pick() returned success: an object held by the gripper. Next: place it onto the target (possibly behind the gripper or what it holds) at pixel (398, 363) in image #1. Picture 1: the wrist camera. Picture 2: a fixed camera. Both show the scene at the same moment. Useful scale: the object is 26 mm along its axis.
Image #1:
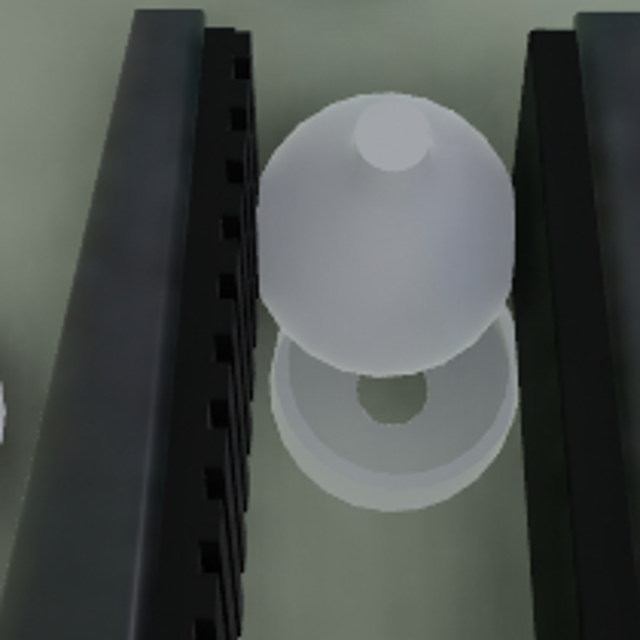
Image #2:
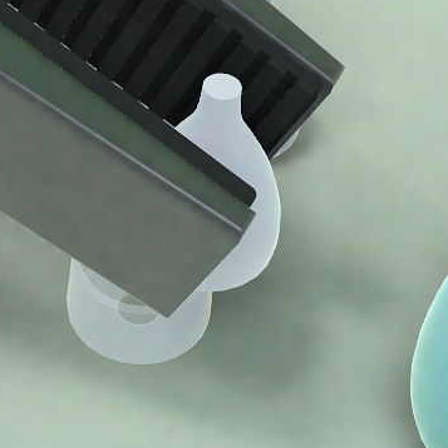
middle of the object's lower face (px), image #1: (383, 247)
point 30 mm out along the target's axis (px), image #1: (423, 264)
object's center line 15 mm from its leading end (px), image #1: (389, 188)
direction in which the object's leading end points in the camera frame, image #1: [-0.02, 0.32, 0.95]
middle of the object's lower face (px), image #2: (201, 235)
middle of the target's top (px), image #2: (143, 257)
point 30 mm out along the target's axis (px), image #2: (158, 93)
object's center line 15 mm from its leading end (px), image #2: (212, 154)
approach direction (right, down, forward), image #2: [-0.07, 0.59, 0.80]
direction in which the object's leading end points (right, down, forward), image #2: [-0.08, 0.60, 0.79]
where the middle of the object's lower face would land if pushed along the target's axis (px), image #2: (196, 269)
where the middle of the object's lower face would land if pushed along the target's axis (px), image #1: (380, 270)
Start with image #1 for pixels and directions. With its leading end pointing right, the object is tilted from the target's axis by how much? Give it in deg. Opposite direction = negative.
1
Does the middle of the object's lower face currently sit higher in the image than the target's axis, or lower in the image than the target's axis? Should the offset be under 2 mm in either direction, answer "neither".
higher
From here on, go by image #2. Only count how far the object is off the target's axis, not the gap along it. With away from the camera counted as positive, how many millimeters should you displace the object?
1 mm
